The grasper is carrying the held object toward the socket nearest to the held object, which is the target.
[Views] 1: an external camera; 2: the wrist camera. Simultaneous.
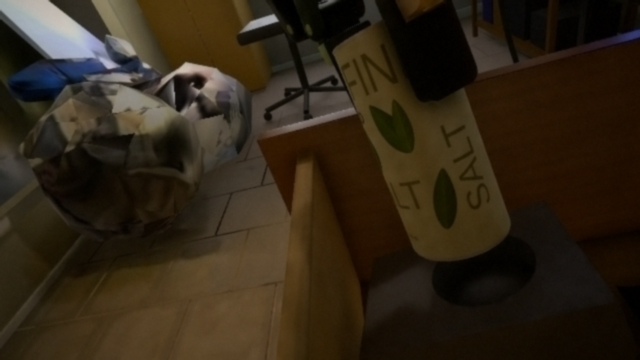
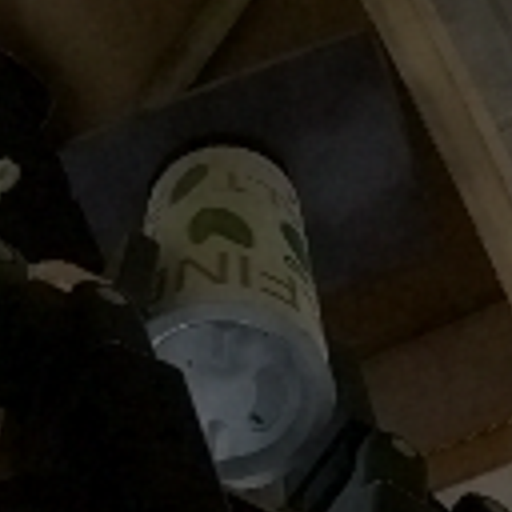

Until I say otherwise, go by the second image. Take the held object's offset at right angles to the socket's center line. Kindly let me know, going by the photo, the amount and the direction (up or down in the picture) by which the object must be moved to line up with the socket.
Down, 3 mm

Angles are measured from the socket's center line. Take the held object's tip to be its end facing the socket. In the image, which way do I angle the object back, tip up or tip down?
Tip down

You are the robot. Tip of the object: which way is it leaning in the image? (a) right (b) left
a

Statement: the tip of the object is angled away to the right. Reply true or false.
true

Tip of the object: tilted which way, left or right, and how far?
3° to the right
